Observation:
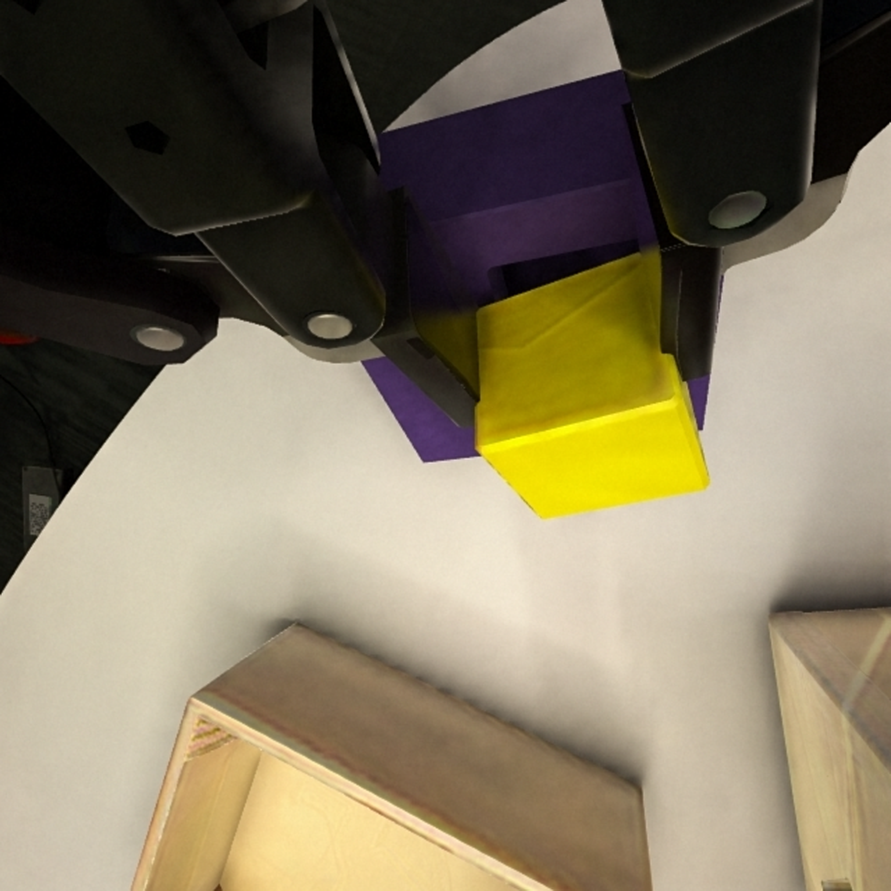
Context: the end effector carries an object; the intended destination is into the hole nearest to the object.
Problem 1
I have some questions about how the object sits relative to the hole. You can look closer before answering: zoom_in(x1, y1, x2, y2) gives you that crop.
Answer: zoom_in(390, 160, 750, 520)
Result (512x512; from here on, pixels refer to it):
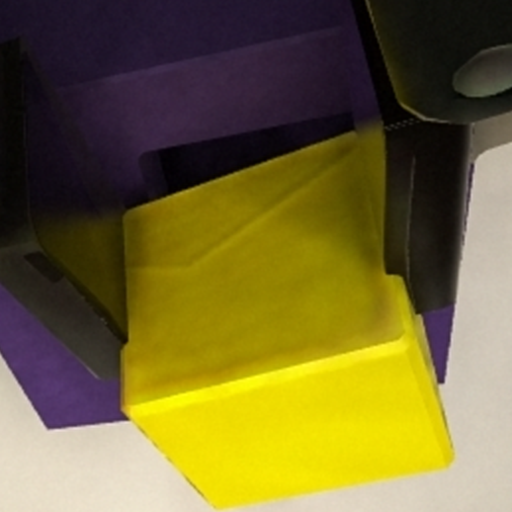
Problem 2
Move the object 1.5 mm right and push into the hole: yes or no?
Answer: No. Twist the object 12 deg clockwise, as seen from its rear end. Then make that move, and guide it straight in.
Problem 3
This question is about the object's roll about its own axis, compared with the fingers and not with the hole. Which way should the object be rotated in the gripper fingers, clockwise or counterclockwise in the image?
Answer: Clockwise
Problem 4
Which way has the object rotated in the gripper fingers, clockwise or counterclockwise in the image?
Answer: Counterclockwise
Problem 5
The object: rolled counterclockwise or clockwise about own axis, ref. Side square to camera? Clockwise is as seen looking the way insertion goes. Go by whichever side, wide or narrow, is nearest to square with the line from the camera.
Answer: counterclockwise
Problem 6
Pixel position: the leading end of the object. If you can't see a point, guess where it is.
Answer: (269, 240)
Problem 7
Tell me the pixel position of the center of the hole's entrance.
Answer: (278, 214)
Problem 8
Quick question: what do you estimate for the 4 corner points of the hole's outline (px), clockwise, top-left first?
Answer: (135, 153), (410, 99), (402, 267), (178, 301)
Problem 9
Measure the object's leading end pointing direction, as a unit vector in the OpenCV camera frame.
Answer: [0.03, -0.85, 0.52]
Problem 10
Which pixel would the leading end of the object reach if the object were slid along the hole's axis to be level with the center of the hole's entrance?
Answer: (266, 214)
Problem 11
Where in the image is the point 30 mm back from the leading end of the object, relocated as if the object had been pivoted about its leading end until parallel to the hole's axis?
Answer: (292, 442)
